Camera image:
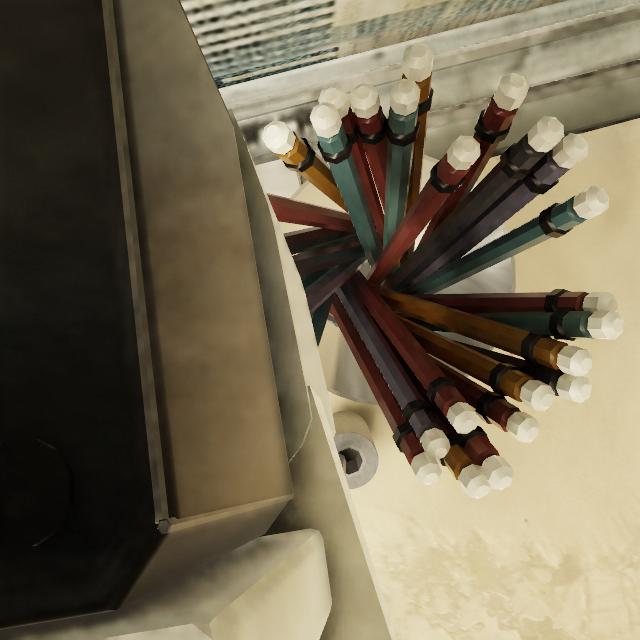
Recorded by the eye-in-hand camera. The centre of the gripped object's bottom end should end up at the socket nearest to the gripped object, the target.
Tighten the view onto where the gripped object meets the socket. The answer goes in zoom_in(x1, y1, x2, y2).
zoom_in(290, 420, 390, 520)
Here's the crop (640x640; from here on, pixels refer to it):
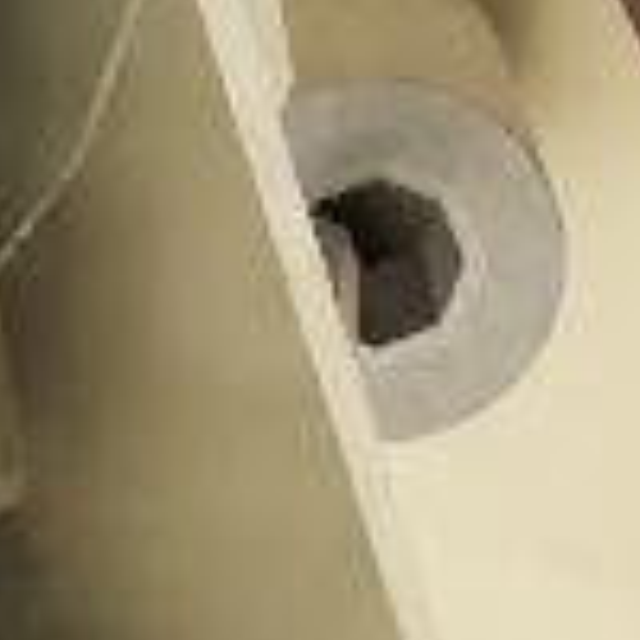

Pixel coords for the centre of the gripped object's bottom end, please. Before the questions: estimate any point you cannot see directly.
[308, 261]

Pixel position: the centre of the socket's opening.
[377, 263]

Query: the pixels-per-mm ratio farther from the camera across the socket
13.8

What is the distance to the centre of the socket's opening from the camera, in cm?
29.7 cm

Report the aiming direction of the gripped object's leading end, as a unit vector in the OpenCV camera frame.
[0.06, -0.03, 1.00]

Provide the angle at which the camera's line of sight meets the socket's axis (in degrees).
18.6°

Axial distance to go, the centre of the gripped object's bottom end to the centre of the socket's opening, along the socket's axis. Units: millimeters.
1.4 mm

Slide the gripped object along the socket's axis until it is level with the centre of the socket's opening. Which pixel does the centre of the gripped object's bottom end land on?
[307, 255]

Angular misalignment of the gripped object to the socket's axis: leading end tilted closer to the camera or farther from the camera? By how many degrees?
Can't tell exactly from this view: probably between 13.0° closer and 36.0° farther. A closer look or another angle would help.

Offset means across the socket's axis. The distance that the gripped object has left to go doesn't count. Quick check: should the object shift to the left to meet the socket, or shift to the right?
It should shift to the right.

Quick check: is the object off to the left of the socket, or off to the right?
It's off to the left.

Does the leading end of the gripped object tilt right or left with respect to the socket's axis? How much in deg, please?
Unclear from this view: somewhere between 37.0° left and 12.0° right. I'd look again from closer, or from another side.
